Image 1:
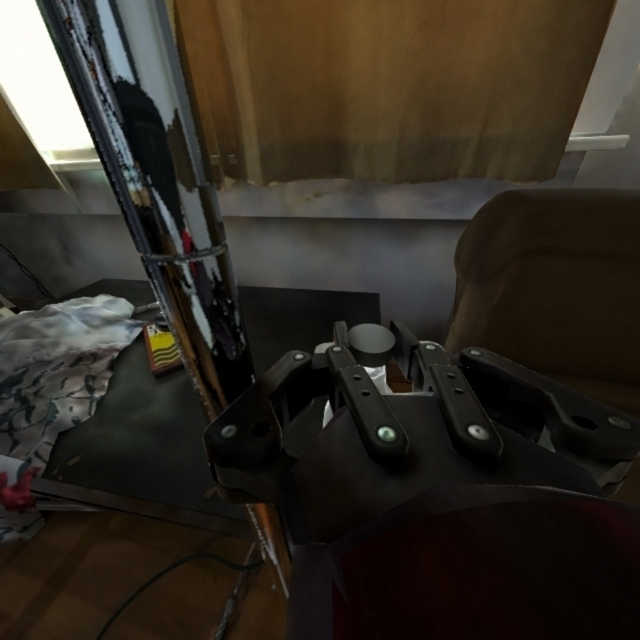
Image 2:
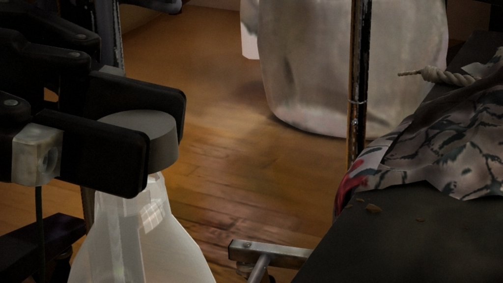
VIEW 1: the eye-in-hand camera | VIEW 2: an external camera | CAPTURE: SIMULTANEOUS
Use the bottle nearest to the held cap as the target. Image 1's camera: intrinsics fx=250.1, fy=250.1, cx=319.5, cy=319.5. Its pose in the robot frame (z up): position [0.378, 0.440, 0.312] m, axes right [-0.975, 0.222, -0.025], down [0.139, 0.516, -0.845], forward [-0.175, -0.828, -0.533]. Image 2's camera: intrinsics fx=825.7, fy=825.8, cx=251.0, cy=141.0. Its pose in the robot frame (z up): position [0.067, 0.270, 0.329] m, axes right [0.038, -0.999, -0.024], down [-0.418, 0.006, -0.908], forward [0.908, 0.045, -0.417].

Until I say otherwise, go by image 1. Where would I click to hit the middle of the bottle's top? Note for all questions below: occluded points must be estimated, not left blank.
x=367, y=365
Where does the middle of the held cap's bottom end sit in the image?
x=369, y=351
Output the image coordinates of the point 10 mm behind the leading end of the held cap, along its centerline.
x=370, y=339
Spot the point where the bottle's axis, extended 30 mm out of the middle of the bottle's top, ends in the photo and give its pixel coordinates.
x=371, y=328
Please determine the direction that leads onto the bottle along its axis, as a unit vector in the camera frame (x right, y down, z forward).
[0.03, 0.85, 0.53]
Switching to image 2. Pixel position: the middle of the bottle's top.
x=129, y=178
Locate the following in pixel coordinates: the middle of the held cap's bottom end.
x=136, y=158
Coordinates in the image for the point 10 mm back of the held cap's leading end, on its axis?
x=132, y=131
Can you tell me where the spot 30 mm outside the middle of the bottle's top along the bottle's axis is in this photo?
x=121, y=98
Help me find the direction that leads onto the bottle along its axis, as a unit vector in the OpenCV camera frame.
[0.02, 0.91, 0.42]
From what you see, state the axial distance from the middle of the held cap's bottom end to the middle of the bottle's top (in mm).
9 mm
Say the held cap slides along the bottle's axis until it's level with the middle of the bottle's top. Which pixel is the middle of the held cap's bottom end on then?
x=138, y=180
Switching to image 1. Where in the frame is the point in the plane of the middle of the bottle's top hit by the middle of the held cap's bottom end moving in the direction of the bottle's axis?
x=368, y=361
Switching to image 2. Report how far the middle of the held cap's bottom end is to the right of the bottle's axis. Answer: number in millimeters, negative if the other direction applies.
3
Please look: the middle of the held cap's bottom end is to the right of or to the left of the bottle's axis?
right
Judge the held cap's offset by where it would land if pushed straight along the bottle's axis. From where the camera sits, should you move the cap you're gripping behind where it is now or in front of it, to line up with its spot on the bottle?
Behind
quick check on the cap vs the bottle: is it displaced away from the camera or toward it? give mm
toward the camera, 3 mm
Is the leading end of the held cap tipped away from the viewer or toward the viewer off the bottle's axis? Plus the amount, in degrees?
toward, 1 degree
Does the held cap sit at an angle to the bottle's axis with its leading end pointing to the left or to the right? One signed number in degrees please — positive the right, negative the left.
2
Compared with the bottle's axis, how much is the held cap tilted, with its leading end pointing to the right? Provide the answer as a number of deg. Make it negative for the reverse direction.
2
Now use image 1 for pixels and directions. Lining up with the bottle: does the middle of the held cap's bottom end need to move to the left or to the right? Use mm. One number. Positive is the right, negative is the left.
0
